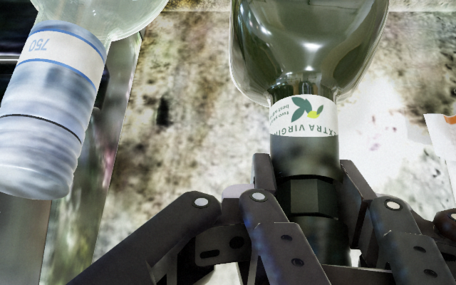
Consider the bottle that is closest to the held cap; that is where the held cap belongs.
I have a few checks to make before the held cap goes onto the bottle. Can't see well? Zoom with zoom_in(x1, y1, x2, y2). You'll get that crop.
zoom_in(260, 160, 380, 280)
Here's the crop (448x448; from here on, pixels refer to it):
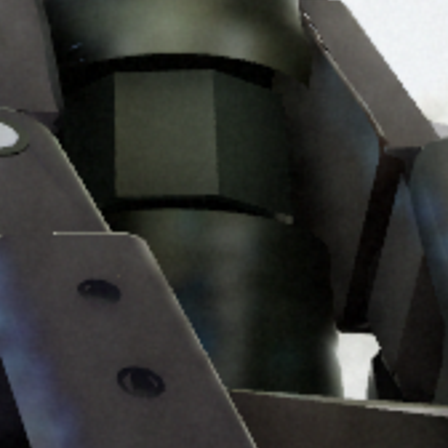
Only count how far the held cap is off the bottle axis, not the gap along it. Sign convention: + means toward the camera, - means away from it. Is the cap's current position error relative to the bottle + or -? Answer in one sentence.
The error is +.
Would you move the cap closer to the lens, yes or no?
No
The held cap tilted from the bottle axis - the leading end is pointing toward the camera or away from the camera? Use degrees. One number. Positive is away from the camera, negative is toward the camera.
-0.3
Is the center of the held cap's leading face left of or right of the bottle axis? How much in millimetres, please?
left, 0.2 mm
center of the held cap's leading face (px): (173, 256)
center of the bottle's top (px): (174, 232)
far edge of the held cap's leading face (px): (174, 296)
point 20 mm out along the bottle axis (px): (181, 429)
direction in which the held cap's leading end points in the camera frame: [0.06, -0.88, 0.48]
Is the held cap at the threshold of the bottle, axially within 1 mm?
no
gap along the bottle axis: 3.4 mm
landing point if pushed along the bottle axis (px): (172, 223)
